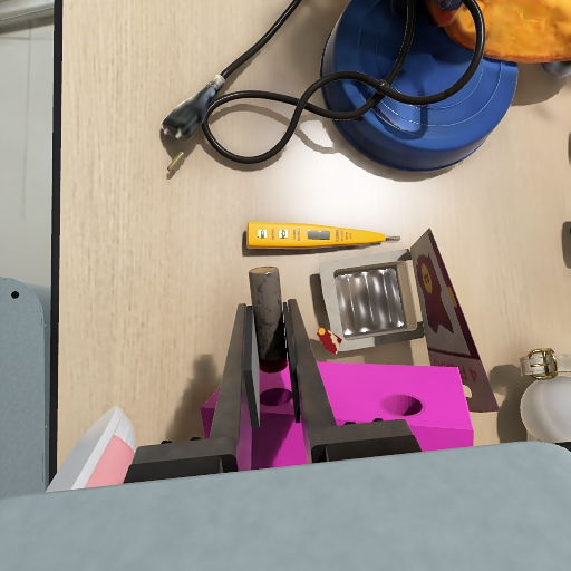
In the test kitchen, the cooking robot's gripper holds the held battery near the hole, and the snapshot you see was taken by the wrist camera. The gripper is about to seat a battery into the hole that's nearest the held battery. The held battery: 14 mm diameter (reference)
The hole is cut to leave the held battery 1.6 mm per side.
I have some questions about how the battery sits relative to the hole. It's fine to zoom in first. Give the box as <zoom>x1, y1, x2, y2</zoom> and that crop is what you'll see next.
<zoom>150, 240, 350, 440</zoom>
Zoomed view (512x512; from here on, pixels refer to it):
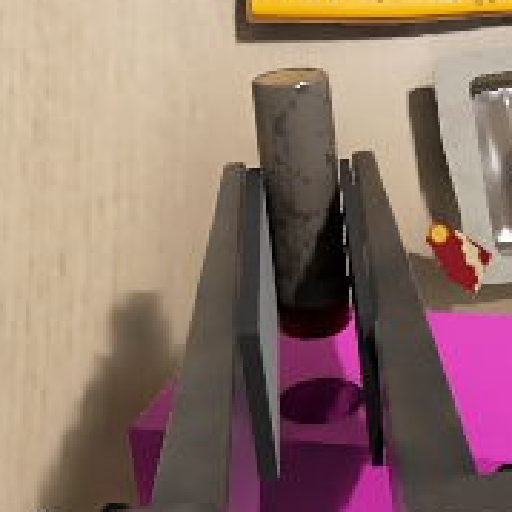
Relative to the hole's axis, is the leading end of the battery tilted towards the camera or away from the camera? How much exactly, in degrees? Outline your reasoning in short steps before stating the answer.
If it were straight, the battery would be seen about 64° from end-on
It's seen about 63° from end-on
Its back end leans 64 - 63 = 1° towards the camera, so its leading end points away from the camera
Answer: away, 1 deg
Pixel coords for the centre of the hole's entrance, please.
[320, 400]
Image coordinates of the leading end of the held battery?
[315, 329]
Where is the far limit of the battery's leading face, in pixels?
[313, 313]
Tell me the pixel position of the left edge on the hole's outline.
[275, 406]
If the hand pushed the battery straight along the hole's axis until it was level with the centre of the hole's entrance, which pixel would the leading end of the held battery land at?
[323, 394]
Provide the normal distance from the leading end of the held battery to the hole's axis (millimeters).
2.1 mm
